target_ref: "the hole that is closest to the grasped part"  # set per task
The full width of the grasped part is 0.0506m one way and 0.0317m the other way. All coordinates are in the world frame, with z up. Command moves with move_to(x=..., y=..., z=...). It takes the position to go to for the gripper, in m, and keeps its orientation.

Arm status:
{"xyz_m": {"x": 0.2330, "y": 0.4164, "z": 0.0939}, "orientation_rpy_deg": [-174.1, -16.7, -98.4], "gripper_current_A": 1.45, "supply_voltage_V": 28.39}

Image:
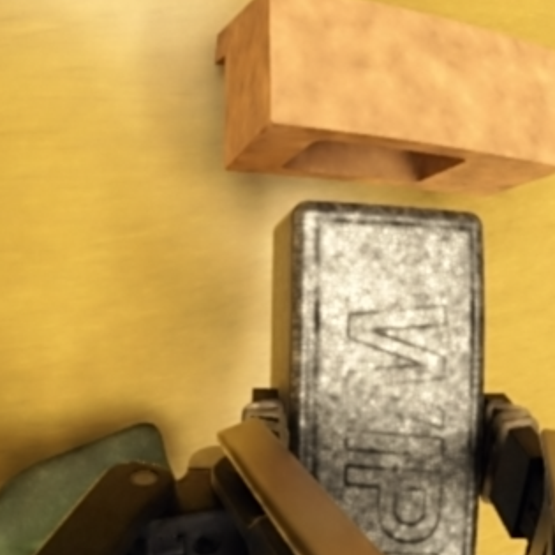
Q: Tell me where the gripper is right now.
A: {"x": 0.2330, "y": 0.4164, "z": 0.0939}

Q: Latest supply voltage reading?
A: 28.39 V
